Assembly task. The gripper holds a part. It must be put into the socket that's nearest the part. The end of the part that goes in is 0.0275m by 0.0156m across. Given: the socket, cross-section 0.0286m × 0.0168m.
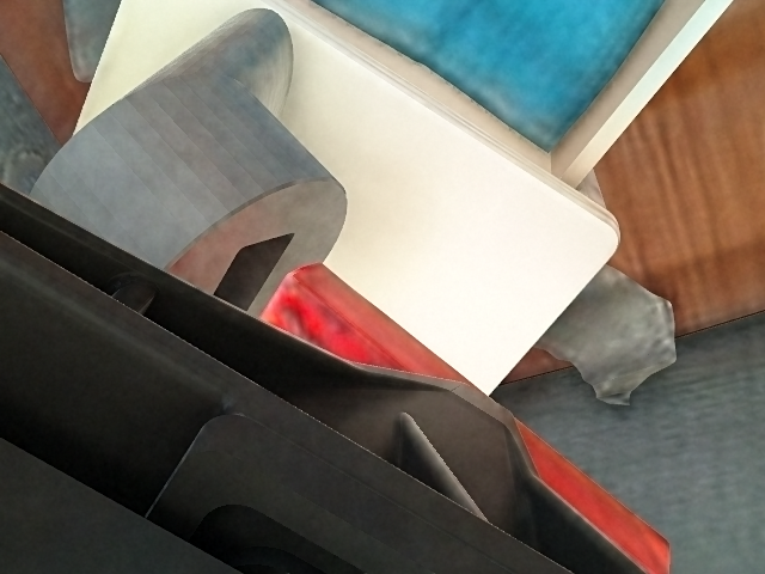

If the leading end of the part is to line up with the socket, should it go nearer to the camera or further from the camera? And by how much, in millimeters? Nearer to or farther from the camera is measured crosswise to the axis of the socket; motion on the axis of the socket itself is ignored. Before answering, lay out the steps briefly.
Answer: Leading end at (268, 317), socket at (240, 287)
Gap along the axis ≈ 9.8 mm
Pushed straight in, it lands at (238, 283)
Its miss has a component of 4.6 px nearer to the camera
Scale that way ≈ 1.8 px/mm
Offset = 4.6 / 1.8 = 2.6 mm
Final answer: 2.6 mm further
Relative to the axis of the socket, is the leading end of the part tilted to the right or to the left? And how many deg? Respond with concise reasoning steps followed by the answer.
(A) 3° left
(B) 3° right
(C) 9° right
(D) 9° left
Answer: Leading end at (268, 317)
10 mm back along its center line: (306, 348)
If it were straight, that would be at (300, 353)
The difference has a component of 7.5 px to the right
At about 5.1 px/mm, that's 7.5 / 5.1 = 1.5 mm
Its rear end leans asin(1.5 / 10) = 9° that way, so its leading end points to the left
Final answer: D
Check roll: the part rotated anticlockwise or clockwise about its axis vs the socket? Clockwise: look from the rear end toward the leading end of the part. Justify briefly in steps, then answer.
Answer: Across its leading end, its midline runs from (236, 367) to (303, 263)
Matched to the socket, that would run from (244, 362) to (296, 267)
So it's rolled about 12° clockwise
Final answer: clockwise
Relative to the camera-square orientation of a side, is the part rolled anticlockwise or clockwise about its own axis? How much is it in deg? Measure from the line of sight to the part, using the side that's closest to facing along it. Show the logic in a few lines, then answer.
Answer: Across its leading end, its midline runs from (236, 367) to (303, 263)
Square to the camera, that would run from (223, 370) to (313, 265)
So it's rolled about 27° anticlockwise
Final answer: 27° anticlockwise
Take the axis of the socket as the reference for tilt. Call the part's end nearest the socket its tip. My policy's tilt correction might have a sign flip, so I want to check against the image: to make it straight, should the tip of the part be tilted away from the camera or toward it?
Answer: The tip should be tilted away from the camera.
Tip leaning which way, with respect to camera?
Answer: Toward the camera.
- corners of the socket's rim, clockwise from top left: (240, 247), (296, 231), (240, 321), (184, 343)
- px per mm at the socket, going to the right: 4.9
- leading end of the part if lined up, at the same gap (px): (270, 321)
